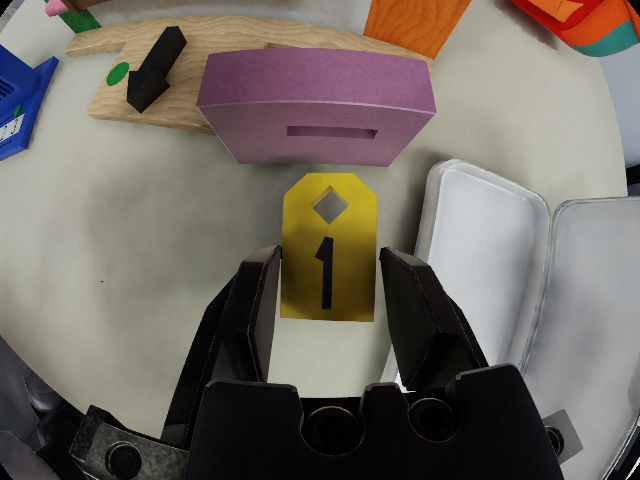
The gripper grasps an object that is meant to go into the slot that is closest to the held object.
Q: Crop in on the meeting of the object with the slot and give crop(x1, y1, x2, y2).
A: crop(210, 60, 500, 350)
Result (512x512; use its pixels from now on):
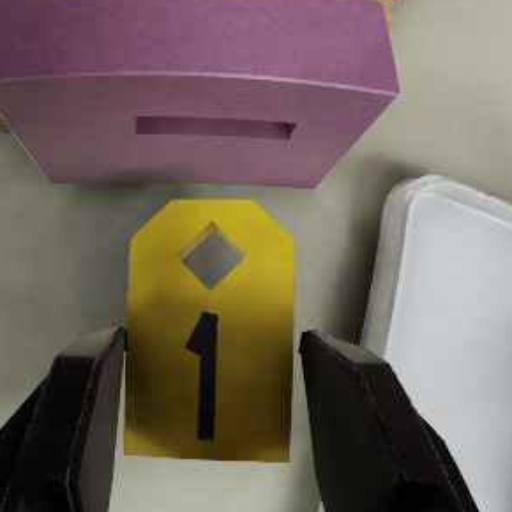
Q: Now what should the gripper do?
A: Roll the object 9° clockwise, as seen from its back end. Shift the object 2.8 mm nearer to the camera. Then slide it straight in.
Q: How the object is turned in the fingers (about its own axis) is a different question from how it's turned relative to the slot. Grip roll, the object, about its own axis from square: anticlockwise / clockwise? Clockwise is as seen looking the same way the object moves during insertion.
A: Anticlockwise
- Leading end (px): [213, 203]
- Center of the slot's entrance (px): [214, 127]
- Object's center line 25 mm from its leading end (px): [210, 312]
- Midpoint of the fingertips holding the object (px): [208, 348]
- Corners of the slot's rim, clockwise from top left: [132, 116], [297, 123], [288, 140], [135, 134]
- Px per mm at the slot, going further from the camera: 1.9
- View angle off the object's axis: 72°
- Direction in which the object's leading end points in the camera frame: [0.03, -1.00, 0.07]
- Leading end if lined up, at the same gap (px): [214, 200]
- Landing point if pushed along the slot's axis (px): [213, 132]
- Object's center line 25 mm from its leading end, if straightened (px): [212, 312]
